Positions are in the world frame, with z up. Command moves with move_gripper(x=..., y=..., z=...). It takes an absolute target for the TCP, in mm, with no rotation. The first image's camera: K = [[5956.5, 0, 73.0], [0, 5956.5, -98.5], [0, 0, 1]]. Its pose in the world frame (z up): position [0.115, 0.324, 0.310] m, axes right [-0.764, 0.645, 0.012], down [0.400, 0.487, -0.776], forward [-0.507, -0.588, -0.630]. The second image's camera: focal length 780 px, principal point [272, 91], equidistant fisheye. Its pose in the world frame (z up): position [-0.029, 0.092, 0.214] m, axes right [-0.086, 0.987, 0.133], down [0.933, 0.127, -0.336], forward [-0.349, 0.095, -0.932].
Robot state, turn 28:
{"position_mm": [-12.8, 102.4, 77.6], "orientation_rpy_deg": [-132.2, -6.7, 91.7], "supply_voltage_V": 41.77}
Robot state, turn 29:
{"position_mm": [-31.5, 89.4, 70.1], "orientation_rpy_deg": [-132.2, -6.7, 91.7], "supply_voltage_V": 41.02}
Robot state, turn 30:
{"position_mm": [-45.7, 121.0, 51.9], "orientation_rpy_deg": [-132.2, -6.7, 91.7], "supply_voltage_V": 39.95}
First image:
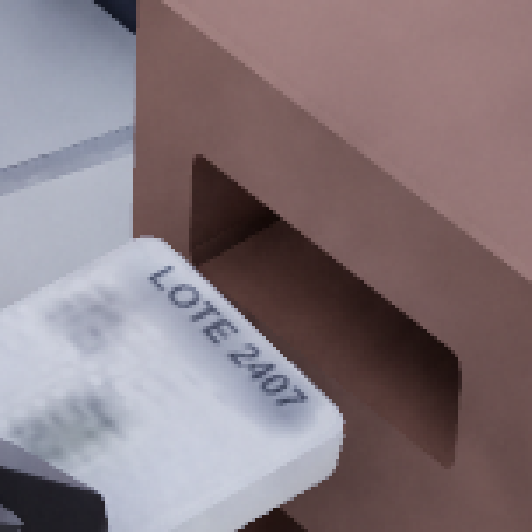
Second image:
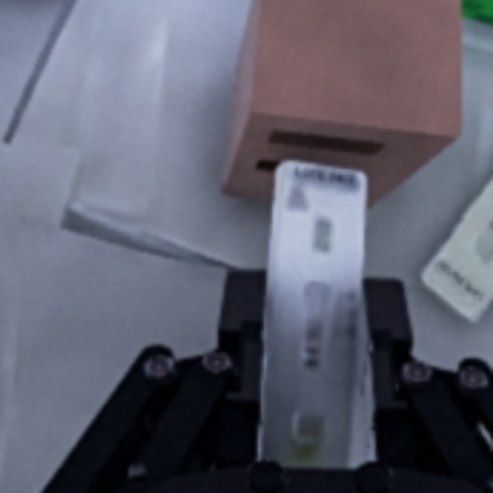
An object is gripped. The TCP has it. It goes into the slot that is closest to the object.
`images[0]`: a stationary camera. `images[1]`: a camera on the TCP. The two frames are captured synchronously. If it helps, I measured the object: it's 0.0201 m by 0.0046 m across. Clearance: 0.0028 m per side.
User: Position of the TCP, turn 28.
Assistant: [-12.8, 102.4, 77.6]
